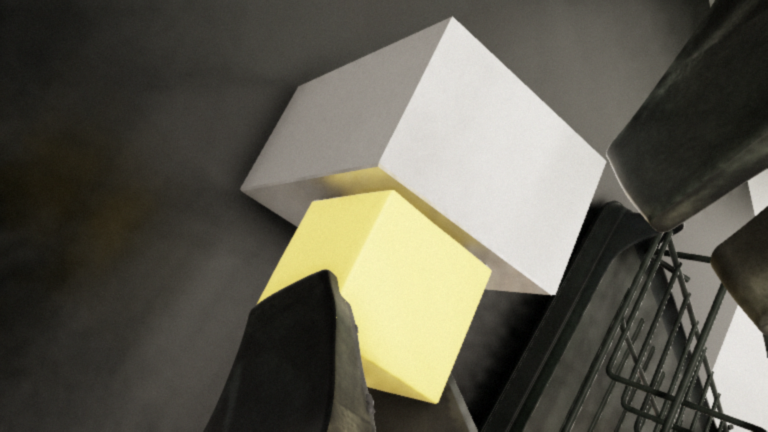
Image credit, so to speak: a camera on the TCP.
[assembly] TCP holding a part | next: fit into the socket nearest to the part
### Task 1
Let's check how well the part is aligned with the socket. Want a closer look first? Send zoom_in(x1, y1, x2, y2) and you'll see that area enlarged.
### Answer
zoom_in(210, 42, 600, 432)
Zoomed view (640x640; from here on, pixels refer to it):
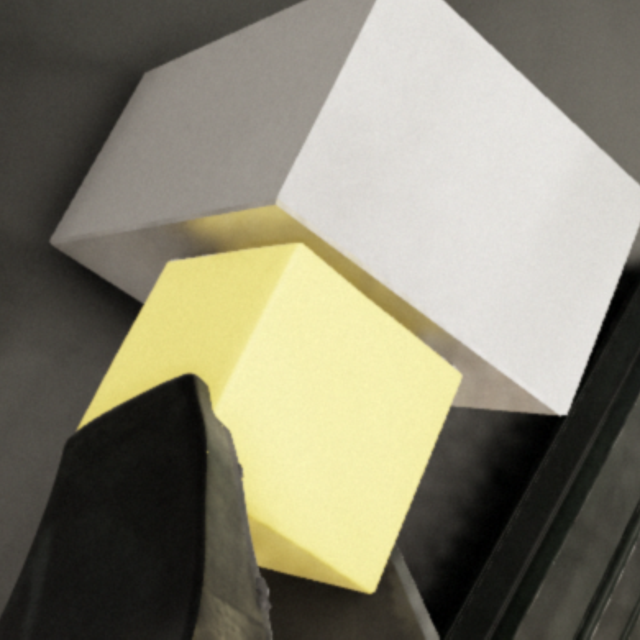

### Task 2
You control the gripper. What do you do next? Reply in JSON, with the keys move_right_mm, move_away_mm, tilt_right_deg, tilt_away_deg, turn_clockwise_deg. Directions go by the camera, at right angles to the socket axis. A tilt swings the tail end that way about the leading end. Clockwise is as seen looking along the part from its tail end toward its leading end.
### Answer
{"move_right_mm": -0.4, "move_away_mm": 13.5, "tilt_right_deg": 0, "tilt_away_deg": 4, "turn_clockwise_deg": -3}

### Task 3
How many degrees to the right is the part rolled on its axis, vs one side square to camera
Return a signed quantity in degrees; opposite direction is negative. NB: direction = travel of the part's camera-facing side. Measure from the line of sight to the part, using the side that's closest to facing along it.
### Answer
33

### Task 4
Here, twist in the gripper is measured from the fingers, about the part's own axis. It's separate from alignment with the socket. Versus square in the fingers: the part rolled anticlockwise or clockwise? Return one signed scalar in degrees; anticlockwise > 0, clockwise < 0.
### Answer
10
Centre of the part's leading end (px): (312, 314)
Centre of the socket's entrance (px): (309, 313)
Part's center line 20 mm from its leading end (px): (255, 433)
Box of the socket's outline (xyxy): [168, 244, 463, 372]
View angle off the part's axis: 70°
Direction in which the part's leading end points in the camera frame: [0.41, -0.84, 0.36]
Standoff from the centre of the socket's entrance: 4.1 mm
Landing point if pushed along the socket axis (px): (323, 290)
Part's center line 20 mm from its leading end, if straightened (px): (254, 435)
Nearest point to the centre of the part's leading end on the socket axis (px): (299, 335)
